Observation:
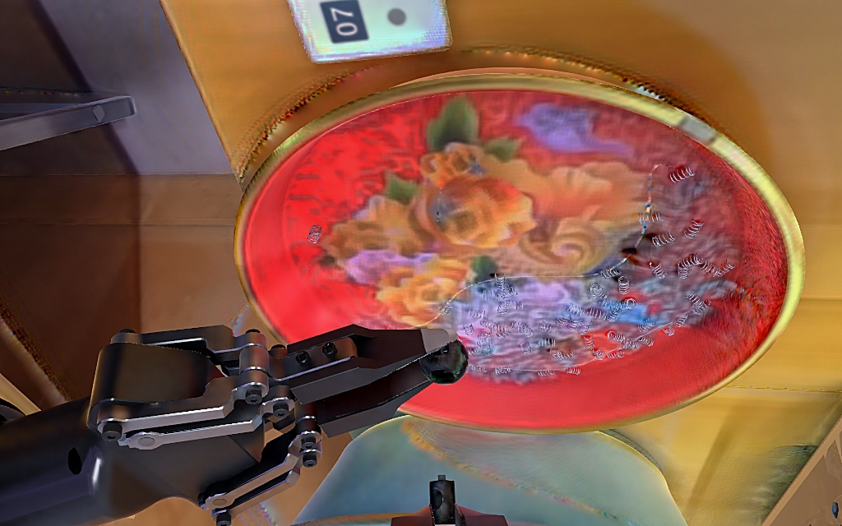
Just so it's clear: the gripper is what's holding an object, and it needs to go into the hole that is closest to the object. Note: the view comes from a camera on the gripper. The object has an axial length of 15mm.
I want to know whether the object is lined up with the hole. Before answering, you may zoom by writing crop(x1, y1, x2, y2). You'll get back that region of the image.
crop(310, 256, 580, 526)
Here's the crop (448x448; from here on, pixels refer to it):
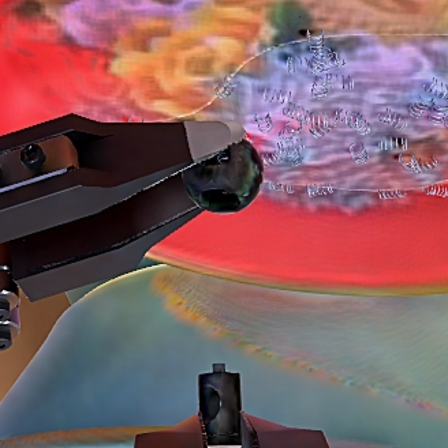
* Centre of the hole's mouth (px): [219, 200]
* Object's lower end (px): [218, 363]
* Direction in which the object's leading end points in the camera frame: [-0.03, -0.90, 0.43]
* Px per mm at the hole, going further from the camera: 2.3
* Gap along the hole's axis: 37.9 mm
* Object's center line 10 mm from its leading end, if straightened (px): [213, 414]
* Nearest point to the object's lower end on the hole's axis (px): [199, 366]
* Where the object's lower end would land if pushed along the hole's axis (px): [237, 196]
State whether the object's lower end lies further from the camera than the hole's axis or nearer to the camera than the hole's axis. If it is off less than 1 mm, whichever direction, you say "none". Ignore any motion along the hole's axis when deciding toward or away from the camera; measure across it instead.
Nearer
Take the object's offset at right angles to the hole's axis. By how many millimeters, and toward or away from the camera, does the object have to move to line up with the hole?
2.5 mm away from the camera.
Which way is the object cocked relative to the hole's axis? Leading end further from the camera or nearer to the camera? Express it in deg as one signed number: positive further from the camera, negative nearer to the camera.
-14
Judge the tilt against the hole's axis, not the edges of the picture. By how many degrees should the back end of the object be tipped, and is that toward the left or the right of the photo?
9°, toward the left.
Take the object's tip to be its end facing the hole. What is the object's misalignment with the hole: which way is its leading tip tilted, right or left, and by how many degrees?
Left, 9 degrees
